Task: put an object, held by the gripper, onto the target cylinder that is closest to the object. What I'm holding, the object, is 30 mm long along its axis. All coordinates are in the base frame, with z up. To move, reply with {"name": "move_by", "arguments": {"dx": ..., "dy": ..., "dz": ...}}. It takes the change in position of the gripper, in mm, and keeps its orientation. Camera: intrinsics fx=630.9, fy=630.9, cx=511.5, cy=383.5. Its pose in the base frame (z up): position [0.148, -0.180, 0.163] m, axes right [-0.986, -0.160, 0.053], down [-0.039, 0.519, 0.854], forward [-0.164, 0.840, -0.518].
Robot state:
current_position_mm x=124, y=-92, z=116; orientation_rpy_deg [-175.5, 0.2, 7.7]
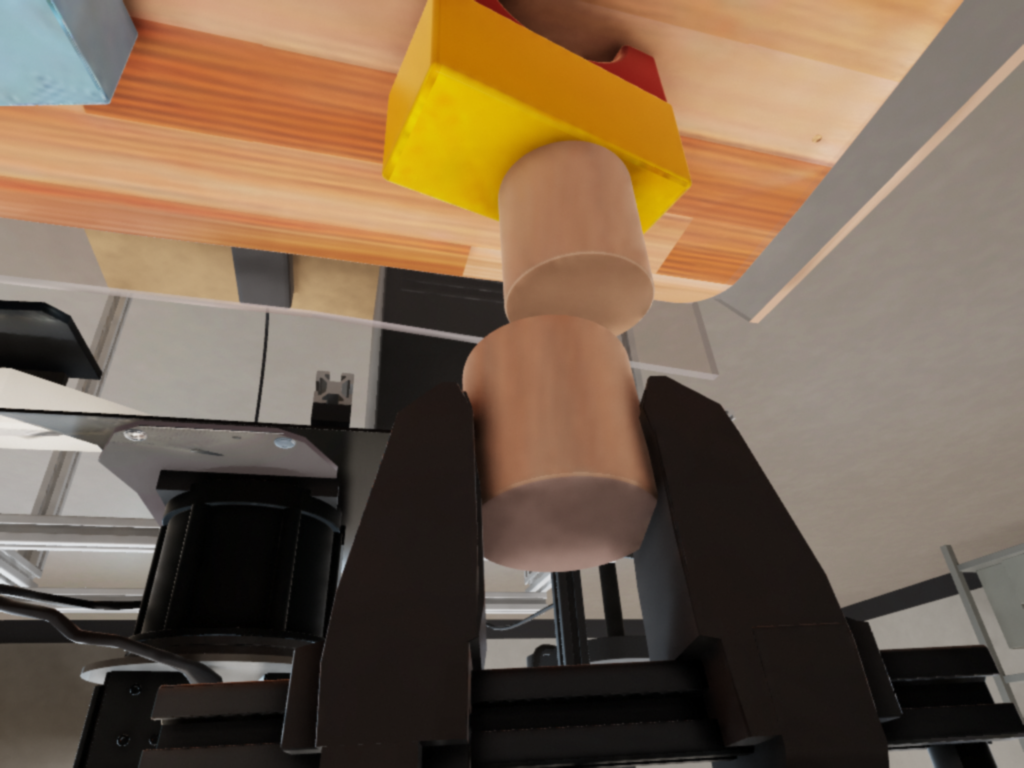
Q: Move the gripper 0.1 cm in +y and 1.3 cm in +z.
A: {"name": "move_by", "arguments": {"dx": 0, "dy": 1, "dz": 13}}
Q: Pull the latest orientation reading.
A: [-175.5, 0.2, 7.7]
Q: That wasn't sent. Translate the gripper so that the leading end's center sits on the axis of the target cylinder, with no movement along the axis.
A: {"name": "move_by", "arguments": {"dx": -8, "dy": 0, "dz": 0}}
